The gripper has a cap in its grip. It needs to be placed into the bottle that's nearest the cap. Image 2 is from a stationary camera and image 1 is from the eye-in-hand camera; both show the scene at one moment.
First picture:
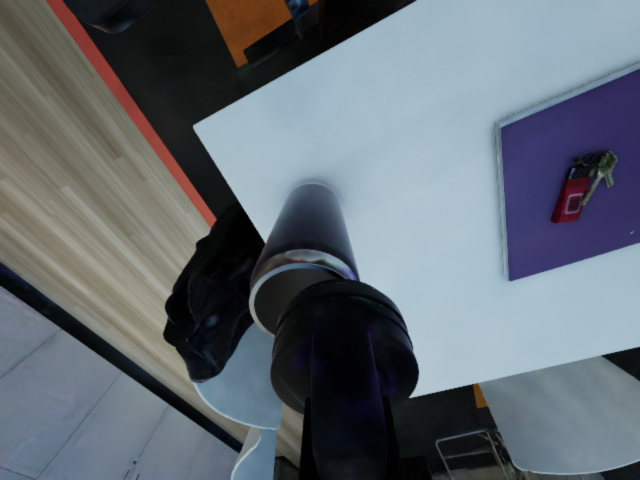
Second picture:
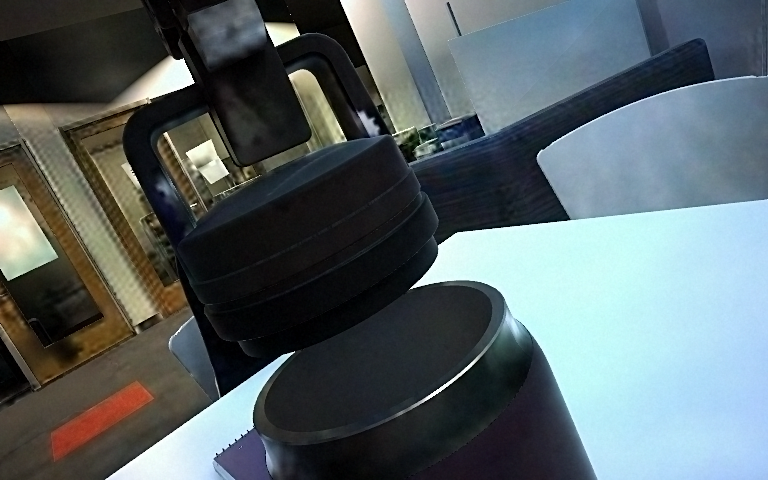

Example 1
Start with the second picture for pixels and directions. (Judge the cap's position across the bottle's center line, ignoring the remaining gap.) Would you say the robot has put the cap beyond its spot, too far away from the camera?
Yes
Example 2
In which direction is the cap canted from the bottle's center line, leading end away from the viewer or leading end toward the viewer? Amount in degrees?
1° away
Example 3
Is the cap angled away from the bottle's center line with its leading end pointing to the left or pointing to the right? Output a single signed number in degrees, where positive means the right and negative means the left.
2
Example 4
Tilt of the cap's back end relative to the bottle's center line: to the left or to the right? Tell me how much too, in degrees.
2° left
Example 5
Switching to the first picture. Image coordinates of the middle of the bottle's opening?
[304, 309]
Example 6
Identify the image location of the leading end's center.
[339, 322]
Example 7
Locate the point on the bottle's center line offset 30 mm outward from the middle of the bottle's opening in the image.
[300, 347]
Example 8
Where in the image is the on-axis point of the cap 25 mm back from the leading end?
[341, 358]
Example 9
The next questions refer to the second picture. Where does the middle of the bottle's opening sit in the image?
[376, 347]
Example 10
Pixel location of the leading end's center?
[339, 291]
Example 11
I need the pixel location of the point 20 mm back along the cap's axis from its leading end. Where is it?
[310, 237]
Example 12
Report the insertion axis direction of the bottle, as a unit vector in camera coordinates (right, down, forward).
[0.41, 0.88, 0.22]
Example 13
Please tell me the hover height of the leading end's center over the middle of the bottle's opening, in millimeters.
13
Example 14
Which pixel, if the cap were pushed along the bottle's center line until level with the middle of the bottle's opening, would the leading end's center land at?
[357, 326]
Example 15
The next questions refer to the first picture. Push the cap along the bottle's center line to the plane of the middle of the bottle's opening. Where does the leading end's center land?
[337, 307]
